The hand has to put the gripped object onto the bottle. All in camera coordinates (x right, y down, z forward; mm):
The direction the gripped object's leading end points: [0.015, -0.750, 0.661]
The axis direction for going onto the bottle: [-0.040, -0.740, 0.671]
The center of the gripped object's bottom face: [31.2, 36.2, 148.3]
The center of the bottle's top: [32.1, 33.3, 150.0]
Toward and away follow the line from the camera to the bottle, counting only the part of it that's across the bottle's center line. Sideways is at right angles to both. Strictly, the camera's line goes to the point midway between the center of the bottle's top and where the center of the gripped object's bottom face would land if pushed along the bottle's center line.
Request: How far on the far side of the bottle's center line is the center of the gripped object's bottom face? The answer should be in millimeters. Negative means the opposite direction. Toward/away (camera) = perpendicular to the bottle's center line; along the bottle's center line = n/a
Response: +0.5
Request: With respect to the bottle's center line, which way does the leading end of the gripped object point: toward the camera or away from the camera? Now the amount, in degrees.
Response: 0°
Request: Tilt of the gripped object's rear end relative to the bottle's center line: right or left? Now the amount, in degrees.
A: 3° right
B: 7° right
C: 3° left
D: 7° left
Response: C
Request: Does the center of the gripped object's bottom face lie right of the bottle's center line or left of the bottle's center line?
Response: Left
